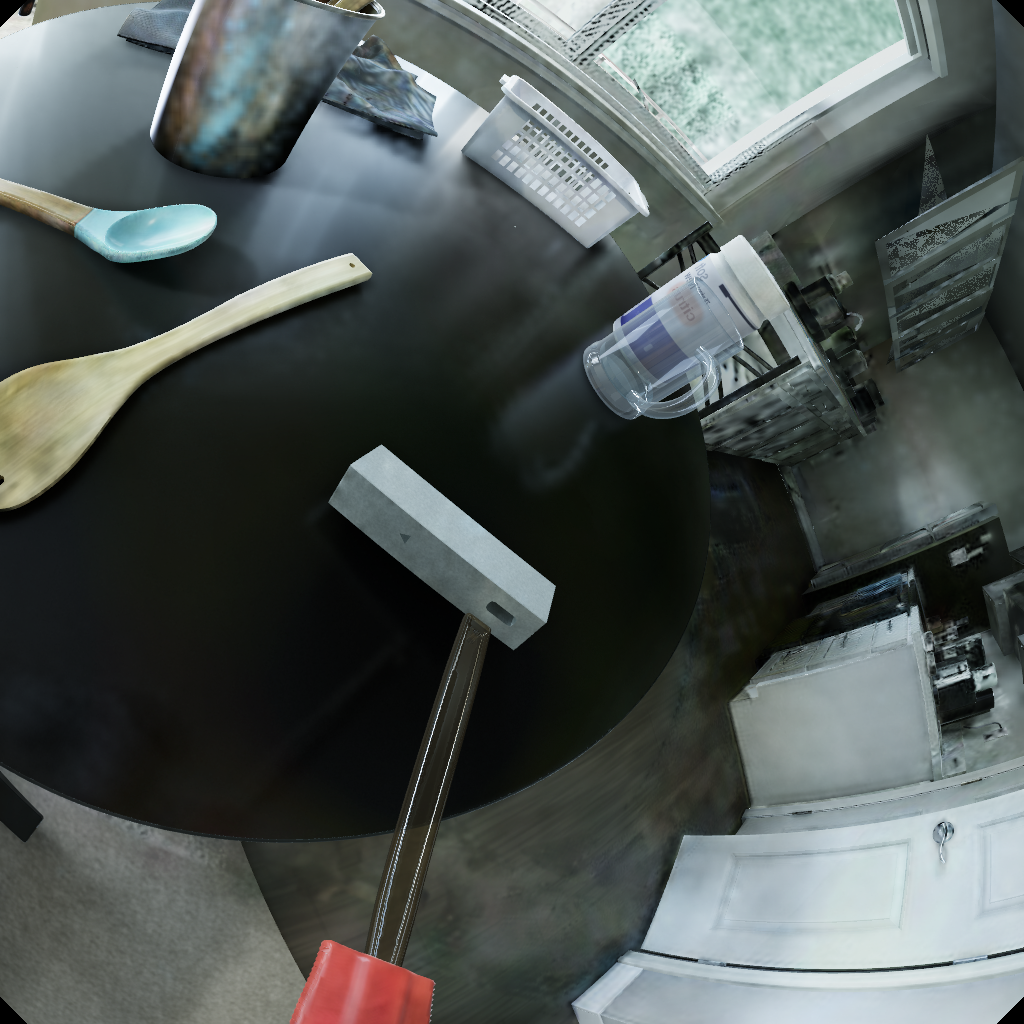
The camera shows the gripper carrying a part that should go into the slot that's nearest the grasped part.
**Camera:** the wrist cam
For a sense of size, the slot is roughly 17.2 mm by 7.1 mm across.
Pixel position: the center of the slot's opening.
(501, 613)
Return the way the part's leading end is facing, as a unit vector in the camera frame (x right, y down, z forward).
[0.09, -0.34, 0.94]
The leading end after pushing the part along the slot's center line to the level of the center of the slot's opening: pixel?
(478, 620)
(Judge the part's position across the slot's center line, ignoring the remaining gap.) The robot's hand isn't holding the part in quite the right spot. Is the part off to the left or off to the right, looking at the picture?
It's off to the left.
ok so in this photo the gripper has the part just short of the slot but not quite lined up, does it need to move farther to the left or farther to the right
farther to the right
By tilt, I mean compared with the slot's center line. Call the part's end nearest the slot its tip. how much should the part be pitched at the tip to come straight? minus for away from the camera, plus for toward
+6°
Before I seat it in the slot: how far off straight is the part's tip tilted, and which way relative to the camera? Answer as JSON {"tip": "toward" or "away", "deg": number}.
{"tip": "away", "deg": 6}
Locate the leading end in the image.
(477, 622)
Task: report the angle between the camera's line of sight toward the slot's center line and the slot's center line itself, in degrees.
38°
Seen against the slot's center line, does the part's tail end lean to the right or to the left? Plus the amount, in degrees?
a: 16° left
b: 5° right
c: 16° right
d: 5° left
b
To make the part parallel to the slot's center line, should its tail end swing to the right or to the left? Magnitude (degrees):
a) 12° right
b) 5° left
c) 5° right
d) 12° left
b
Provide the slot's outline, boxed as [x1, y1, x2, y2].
[486, 601, 516, 625]
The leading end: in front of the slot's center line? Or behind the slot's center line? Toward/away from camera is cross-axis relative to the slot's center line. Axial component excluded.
behind
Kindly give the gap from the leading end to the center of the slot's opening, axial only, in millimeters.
2 mm
